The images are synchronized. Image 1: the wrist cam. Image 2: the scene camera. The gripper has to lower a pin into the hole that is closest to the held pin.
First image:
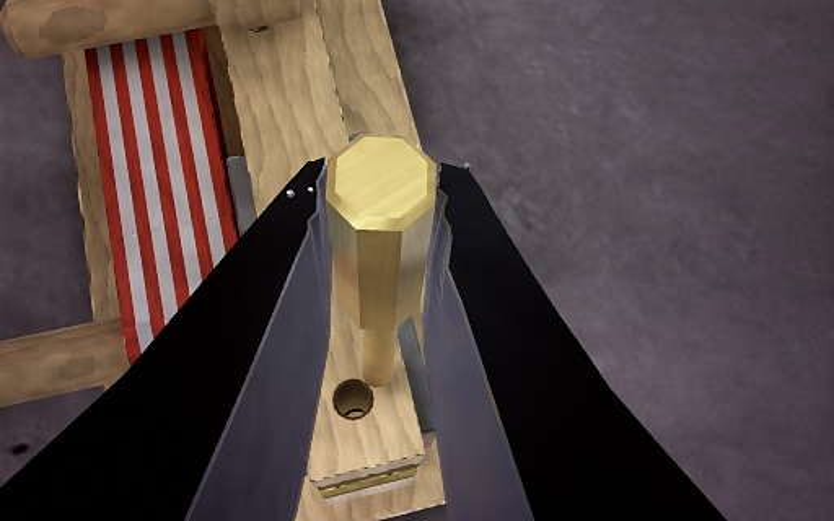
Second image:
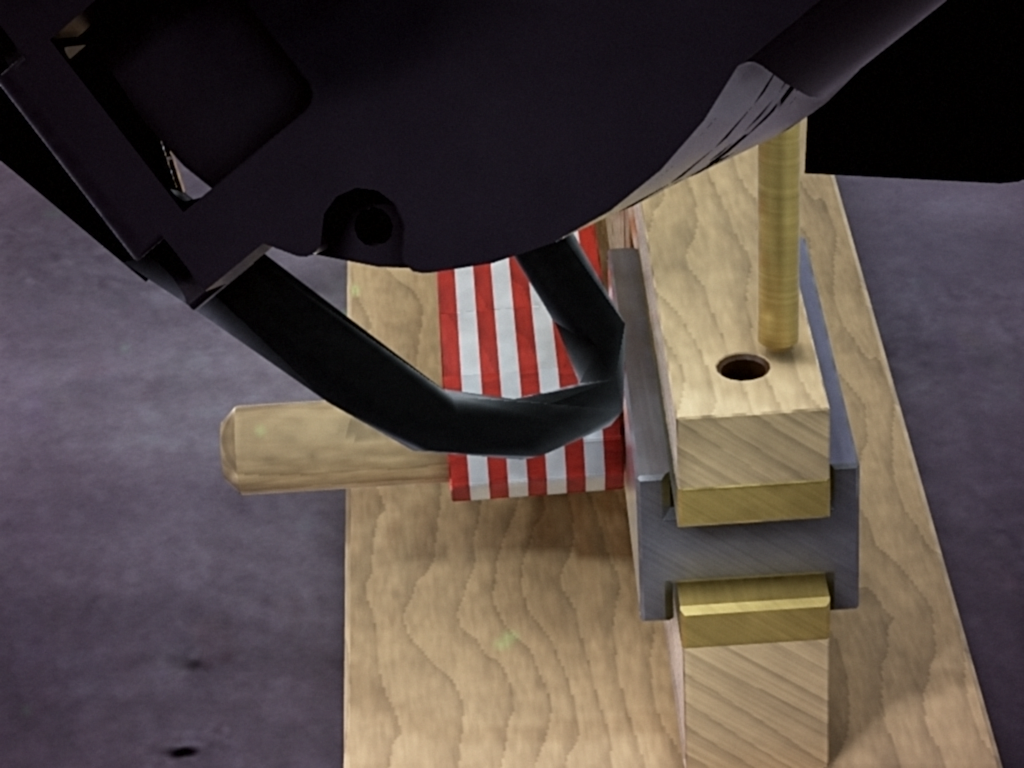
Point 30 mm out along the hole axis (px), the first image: x=347, y=362

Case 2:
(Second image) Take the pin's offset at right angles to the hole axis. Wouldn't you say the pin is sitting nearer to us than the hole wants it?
No
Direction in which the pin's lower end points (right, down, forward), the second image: [0.03, 0.88, 0.47]

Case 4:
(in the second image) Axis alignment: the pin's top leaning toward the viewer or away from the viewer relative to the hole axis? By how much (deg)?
Away, 3°
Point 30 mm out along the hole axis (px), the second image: x=740, y=182
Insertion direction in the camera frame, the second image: [0.05, 0.85, 0.52]
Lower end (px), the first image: x=377, y=374
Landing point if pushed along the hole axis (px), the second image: x=777, y=351
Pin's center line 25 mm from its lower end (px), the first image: x=378, y=332
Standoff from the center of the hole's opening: 0.8 mm
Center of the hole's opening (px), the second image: x=743, y=366

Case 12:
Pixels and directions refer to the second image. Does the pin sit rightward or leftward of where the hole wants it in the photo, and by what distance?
Rightward, 5.0 mm

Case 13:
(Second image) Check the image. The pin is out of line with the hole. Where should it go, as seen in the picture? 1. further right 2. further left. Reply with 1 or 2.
2
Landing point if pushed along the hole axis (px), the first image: x=377, y=375
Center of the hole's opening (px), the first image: x=353, y=399
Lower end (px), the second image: x=777, y=347

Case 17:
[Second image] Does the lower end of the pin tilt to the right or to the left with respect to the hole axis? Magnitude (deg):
Left, 1°
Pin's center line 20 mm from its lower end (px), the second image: x=778, y=222

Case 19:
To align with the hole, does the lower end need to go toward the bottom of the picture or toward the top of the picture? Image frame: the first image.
Down

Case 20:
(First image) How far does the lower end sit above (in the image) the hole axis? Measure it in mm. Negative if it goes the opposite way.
4.6

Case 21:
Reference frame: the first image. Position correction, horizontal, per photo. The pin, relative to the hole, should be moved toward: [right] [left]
Left
